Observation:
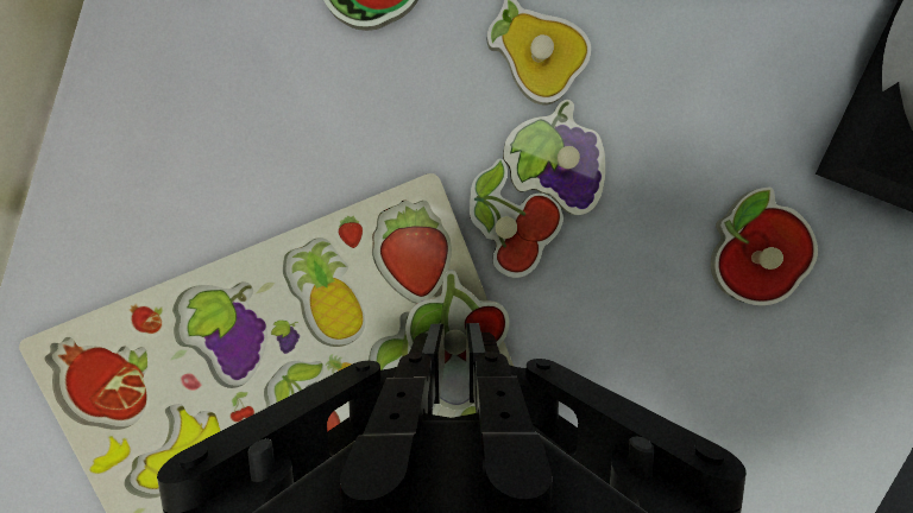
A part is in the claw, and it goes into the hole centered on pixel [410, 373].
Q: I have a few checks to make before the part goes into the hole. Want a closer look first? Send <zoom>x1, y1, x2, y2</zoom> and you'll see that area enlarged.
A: <zoom>320, 170, 650, 500</zoom>
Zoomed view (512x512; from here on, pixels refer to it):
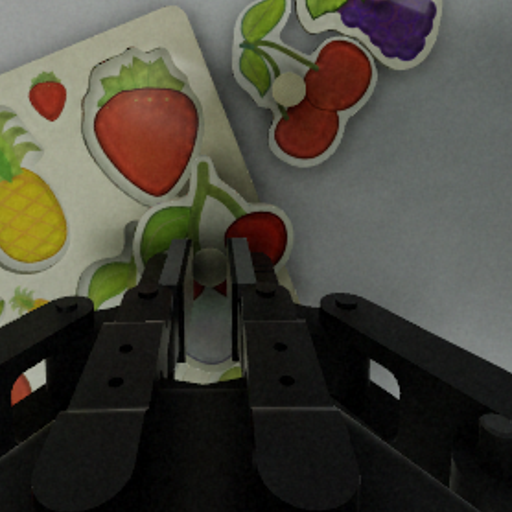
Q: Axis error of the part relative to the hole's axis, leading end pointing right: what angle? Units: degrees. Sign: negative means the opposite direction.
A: 0
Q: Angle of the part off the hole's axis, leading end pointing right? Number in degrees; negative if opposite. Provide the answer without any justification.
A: 0
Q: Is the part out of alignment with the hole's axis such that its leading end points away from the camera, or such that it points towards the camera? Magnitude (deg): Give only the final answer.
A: 0°
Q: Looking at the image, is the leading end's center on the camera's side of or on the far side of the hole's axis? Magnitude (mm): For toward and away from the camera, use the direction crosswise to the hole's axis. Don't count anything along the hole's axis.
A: Camera's side, 36.1 mm
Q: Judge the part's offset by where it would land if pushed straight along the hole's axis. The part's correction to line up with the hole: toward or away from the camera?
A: Away
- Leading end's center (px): [206, 264]
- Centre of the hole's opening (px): [140, 315]
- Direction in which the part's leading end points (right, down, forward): [0.01, -0.07, 1.00]
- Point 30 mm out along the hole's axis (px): [125, 356]
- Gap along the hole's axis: 21.8 mm
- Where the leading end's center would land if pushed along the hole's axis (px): [207, 244]
